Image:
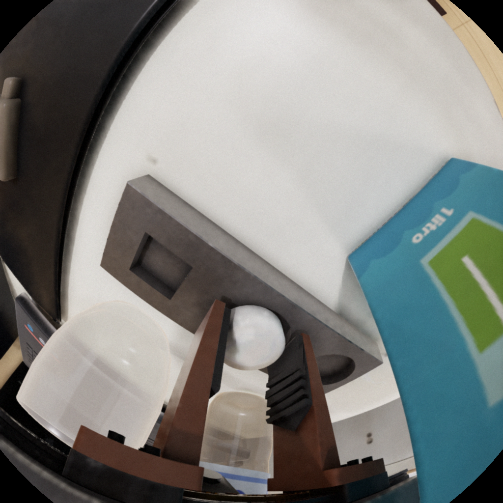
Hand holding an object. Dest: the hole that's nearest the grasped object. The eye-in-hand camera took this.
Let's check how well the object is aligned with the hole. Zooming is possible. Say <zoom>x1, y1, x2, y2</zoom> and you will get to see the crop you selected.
<zoom>200, 250, 340, 390</zoom>
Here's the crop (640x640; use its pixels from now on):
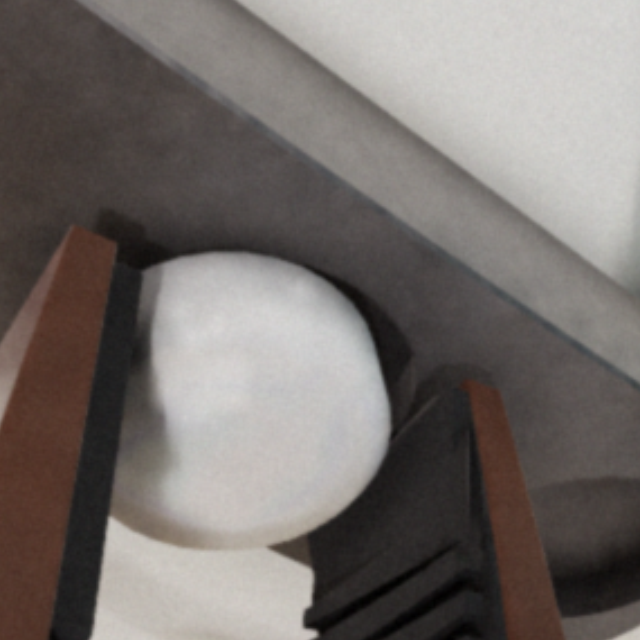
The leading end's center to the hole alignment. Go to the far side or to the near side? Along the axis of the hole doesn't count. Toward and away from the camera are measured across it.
far side
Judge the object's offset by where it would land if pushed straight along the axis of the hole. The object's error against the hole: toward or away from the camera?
Toward
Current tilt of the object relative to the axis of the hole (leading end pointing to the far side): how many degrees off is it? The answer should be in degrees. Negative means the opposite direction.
10
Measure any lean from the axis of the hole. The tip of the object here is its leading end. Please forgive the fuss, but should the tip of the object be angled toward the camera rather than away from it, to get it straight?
Yes
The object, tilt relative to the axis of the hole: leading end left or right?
left
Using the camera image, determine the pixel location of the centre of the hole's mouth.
(246, 377)
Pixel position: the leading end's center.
(222, 374)
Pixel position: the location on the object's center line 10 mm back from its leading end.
(227, 440)
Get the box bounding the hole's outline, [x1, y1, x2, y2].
[82, 253, 415, 475]
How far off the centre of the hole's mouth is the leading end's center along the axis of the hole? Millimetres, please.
3.9 mm
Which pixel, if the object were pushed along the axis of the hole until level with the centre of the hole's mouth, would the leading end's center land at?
(227, 348)
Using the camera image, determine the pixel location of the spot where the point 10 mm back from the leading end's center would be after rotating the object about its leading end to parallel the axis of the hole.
(207, 449)
